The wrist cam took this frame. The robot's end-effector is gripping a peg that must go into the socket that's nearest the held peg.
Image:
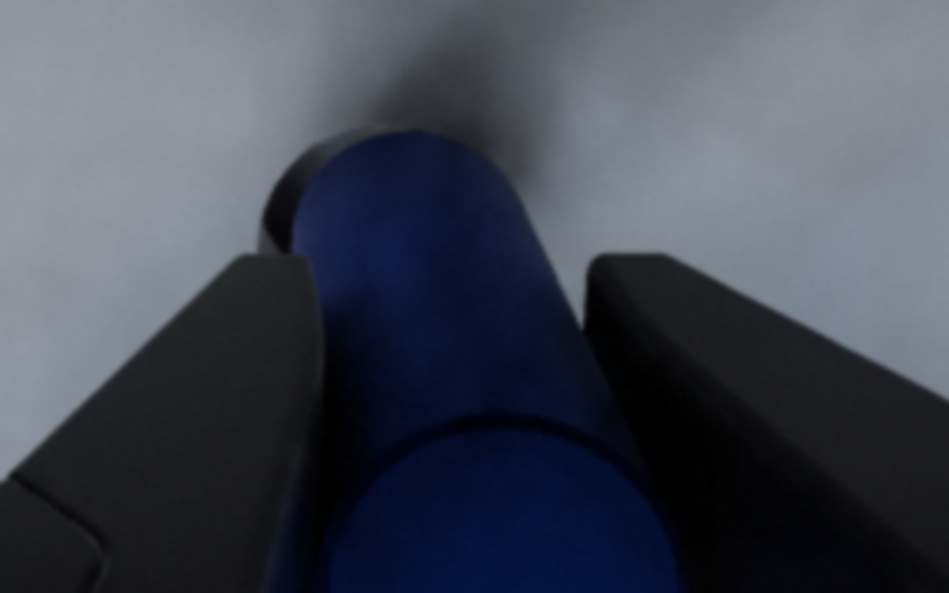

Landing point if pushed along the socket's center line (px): (403, 215)
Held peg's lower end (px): (410, 241)
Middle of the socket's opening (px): (381, 244)
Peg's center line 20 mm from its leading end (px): (439, 347)

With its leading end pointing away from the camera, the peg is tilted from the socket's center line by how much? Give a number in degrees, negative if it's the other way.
1.2
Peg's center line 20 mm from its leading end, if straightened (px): (441, 354)
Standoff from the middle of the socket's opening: 5.7 mm

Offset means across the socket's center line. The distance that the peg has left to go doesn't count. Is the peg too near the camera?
Yes

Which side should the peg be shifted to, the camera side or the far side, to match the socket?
The far side, 1.7 mm.
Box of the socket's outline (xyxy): [258, 127, 502, 359]
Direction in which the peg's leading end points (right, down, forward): [0.04, -0.15, 0.99]
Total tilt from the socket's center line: 1.2 degrees
